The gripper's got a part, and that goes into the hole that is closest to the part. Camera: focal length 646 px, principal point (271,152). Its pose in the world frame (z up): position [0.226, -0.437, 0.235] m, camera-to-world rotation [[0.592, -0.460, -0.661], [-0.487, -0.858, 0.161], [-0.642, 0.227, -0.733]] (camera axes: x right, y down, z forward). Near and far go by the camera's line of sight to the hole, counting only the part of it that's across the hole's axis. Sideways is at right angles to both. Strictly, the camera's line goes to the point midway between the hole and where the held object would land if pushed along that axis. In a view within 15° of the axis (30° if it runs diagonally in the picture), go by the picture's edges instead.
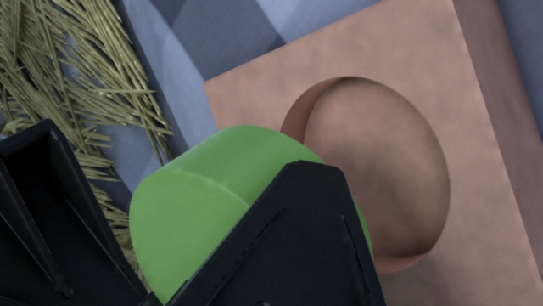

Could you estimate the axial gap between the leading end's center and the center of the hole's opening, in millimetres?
34 mm
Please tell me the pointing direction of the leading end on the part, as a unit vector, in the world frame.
[0.10, 0.19, -0.98]
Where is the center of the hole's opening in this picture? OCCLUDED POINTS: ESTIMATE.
(354,177)
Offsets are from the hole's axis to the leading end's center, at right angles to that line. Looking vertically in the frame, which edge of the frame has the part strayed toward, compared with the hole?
The bottom edge
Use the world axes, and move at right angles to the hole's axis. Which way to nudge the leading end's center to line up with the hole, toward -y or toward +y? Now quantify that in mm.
+y, 2 mm
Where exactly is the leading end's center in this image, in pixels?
(276,224)
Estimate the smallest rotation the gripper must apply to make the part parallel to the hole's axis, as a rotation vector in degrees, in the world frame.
[-11, 6, 0]
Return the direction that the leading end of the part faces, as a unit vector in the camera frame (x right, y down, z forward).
[0.59, -0.44, 0.68]
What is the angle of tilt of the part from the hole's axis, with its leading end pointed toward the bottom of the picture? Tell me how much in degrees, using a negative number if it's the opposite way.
-12
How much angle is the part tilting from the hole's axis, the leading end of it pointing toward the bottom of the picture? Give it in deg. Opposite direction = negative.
-12
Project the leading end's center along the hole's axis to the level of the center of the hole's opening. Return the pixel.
(358,185)
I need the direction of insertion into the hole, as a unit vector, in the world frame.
[0.00, 0.00, -1.00]
